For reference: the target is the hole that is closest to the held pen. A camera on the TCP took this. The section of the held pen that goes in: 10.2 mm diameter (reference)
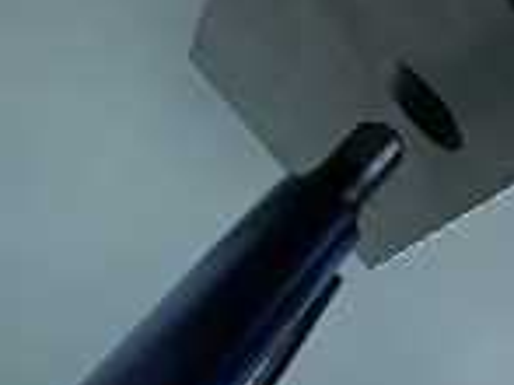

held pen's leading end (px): [389, 132]
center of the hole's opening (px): [420, 104]
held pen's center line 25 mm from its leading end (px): [231, 310]
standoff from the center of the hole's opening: 3.0 mm
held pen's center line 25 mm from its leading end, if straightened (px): [201, 290]
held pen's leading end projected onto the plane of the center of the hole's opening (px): [412, 113]
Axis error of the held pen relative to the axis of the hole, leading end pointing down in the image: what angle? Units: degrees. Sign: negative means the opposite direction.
-8
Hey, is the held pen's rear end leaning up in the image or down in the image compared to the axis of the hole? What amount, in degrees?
down, 8 deg
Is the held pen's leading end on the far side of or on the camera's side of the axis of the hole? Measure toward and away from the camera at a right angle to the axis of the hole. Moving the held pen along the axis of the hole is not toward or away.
far side
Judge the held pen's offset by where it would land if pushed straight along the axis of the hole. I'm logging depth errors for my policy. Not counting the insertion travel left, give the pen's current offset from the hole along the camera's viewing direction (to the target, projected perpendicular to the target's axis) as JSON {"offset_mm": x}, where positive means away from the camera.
{"offset_mm": 3.8}
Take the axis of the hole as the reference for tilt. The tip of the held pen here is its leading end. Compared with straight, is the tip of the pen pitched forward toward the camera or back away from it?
The tip is pitched back away from the camera.
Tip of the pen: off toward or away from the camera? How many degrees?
Away, 8°
